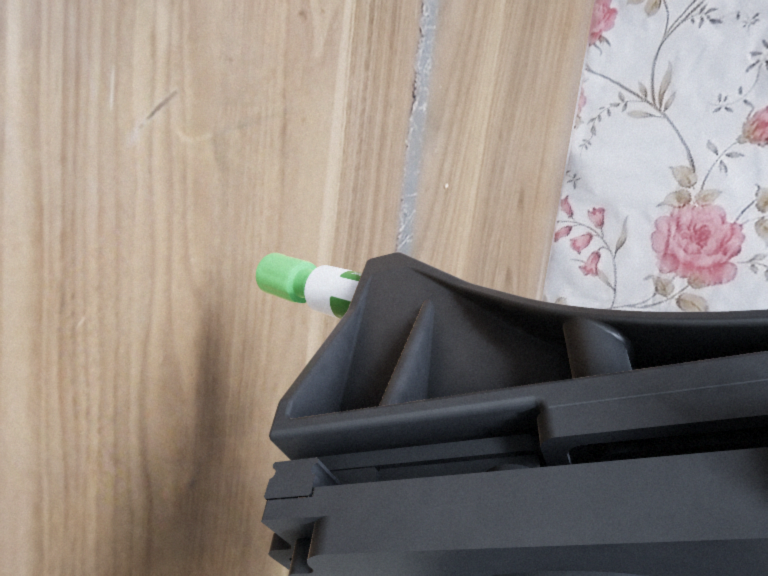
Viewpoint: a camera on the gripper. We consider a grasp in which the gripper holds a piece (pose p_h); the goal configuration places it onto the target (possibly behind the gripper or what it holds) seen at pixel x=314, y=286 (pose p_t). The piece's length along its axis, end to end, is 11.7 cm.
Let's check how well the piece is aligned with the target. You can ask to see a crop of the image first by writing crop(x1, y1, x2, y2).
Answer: crop(270, 230, 370, 330)
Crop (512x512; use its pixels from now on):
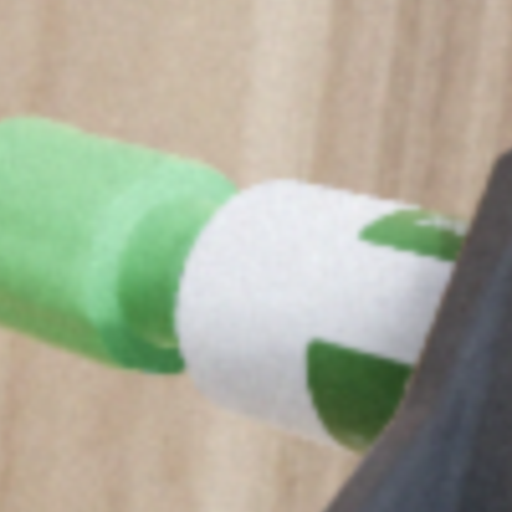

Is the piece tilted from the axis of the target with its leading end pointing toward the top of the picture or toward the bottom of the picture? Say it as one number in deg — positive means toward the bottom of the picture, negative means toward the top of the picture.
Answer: 1

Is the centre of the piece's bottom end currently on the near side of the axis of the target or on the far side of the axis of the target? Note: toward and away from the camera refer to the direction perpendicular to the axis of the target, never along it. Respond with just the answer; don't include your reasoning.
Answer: near side

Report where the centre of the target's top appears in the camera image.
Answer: (229, 287)

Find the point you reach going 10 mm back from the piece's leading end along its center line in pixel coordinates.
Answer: (362, 324)

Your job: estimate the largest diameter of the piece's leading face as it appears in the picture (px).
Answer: 242 px

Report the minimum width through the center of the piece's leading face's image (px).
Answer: 181 px

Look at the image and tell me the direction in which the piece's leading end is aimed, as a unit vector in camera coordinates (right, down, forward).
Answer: [-0.73, -0.17, 0.66]

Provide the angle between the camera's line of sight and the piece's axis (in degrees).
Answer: 42°

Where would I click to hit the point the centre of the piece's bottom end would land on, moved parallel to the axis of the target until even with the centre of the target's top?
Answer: (197, 277)

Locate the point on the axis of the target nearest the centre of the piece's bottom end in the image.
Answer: (299, 308)
